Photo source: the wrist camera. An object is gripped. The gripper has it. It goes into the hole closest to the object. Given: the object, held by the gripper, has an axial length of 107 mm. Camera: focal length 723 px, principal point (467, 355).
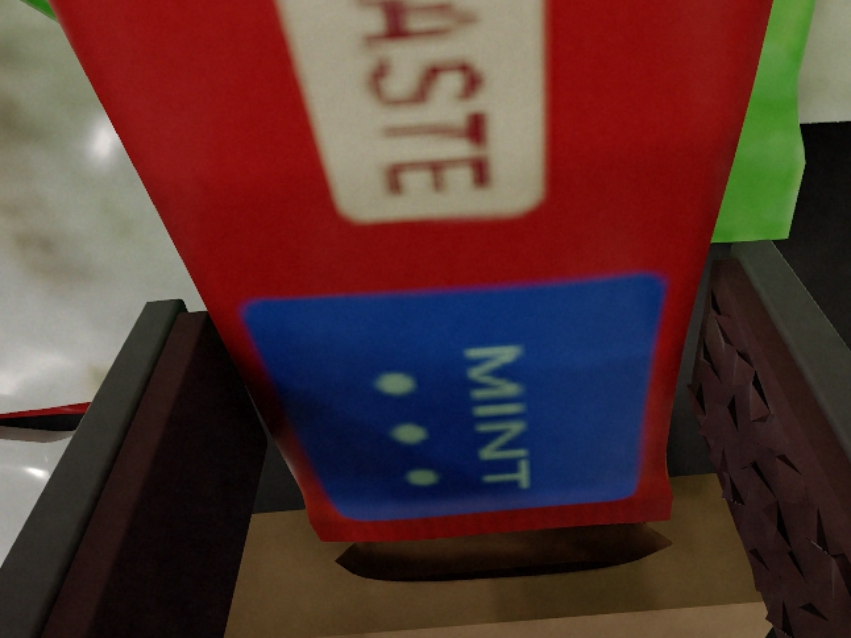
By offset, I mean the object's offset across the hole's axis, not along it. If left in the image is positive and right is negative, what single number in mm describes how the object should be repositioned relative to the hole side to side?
-0.6 mm
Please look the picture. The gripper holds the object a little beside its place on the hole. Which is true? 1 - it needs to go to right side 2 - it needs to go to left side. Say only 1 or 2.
1
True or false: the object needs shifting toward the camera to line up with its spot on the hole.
False
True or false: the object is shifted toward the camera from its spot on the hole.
True
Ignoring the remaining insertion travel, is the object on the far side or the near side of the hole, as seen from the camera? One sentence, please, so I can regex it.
It is on the near side.
